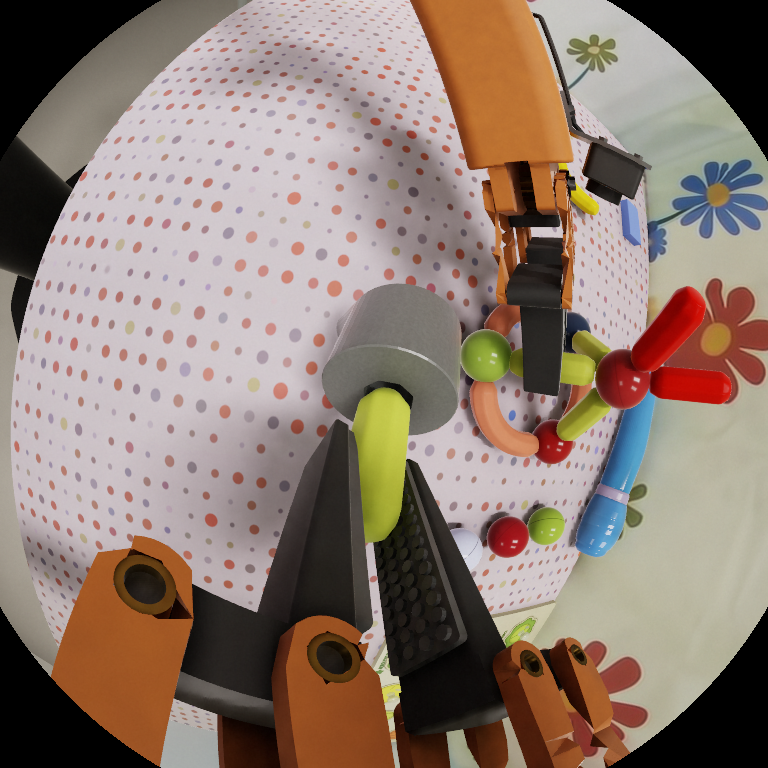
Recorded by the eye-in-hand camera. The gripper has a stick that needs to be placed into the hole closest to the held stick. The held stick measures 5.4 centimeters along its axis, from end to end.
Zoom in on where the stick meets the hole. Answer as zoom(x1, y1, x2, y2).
zoom(250, 300, 500, 550)
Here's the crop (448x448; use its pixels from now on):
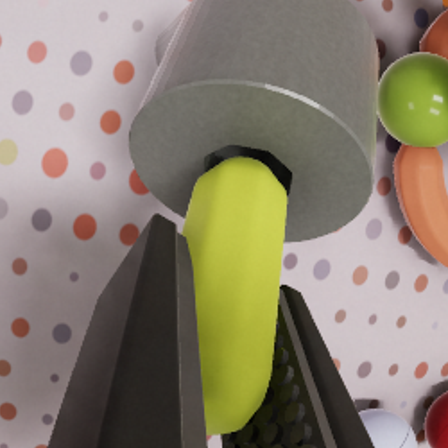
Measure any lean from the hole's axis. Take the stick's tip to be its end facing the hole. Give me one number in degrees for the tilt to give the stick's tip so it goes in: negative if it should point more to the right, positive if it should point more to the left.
-2°
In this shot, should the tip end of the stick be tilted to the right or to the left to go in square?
It should be tilted to the right.
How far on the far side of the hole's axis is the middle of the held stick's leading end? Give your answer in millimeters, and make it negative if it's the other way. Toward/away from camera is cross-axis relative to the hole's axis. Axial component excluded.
-2
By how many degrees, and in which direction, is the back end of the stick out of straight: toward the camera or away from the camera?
13°, toward the camera
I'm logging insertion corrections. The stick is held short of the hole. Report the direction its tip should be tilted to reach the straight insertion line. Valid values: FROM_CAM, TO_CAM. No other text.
TO_CAM
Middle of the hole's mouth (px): [247, 176]
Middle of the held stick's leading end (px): [243, 179]
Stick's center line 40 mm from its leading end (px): [213, 342]
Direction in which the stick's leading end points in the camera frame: [0.12, -0.59, 0.80]
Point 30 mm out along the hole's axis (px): [215, 304]
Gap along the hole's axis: 2 mm
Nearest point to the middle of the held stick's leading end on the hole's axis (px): [245, 184]
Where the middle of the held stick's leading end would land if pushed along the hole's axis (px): [245, 171]
